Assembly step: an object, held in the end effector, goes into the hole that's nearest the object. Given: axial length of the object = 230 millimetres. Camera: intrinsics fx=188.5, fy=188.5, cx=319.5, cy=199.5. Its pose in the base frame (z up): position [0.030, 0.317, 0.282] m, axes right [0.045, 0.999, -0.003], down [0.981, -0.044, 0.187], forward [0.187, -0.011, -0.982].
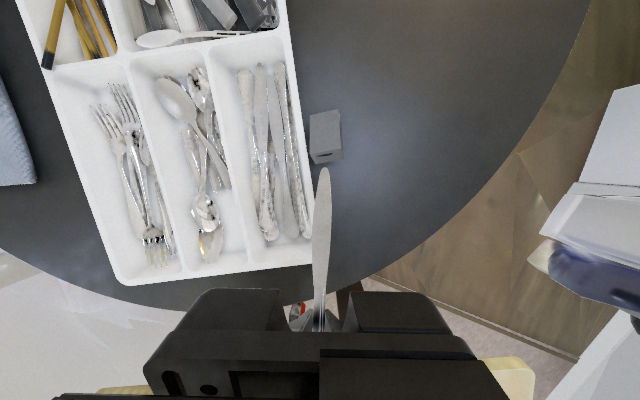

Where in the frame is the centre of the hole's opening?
(324, 155)
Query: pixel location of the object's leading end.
(324, 167)
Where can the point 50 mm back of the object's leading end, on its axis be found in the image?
(323, 213)
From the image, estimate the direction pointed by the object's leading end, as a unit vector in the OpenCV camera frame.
[0.04, -0.93, 0.37]
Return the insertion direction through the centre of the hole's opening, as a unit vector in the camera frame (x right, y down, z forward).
[-0.02, -0.93, 0.37]
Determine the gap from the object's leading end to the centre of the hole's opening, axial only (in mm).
19 mm
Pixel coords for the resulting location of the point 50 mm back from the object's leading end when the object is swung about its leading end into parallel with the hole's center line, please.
(326, 213)
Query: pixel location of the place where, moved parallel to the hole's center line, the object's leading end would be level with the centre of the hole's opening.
(324, 152)
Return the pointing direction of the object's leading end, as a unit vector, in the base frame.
[-0.84, 0.08, -0.54]
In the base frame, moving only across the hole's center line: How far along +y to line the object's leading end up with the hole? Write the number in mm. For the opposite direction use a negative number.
0
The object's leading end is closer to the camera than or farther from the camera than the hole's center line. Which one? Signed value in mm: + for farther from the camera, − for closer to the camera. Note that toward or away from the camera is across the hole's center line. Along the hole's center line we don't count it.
-6
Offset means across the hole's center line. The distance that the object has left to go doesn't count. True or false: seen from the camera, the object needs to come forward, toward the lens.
False
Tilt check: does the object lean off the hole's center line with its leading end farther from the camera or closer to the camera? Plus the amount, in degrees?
0°
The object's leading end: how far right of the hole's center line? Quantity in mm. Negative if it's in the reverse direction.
0
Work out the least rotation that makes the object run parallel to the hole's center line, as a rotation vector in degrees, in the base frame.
[-2, 0, 3]
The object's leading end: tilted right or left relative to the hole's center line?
Right
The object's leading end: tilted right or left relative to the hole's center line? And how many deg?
Right, 3°
